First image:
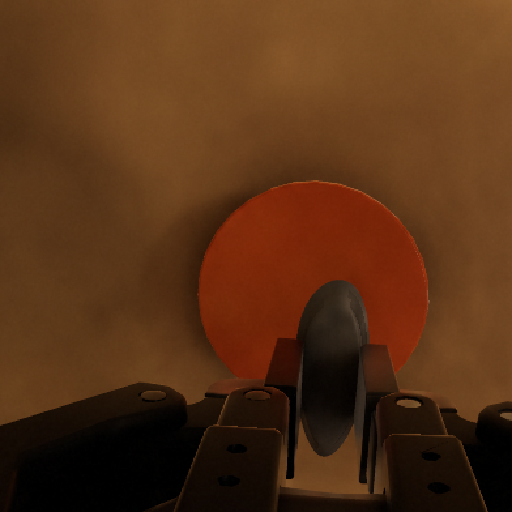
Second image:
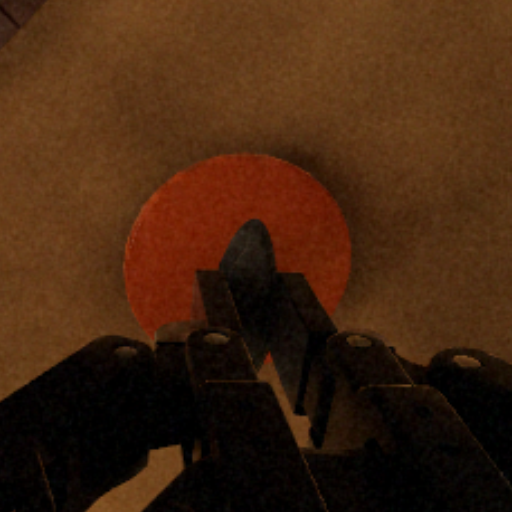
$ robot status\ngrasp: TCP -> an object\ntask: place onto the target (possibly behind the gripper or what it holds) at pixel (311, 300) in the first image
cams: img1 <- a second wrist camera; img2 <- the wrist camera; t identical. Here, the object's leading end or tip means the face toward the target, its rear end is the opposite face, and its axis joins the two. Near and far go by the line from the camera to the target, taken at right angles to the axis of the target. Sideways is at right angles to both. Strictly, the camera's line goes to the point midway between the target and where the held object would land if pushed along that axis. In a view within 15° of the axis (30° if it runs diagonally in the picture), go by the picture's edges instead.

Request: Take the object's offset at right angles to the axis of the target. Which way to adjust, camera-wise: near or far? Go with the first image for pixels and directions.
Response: Near.

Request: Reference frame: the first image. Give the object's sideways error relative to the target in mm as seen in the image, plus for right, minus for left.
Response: +8.4 mm
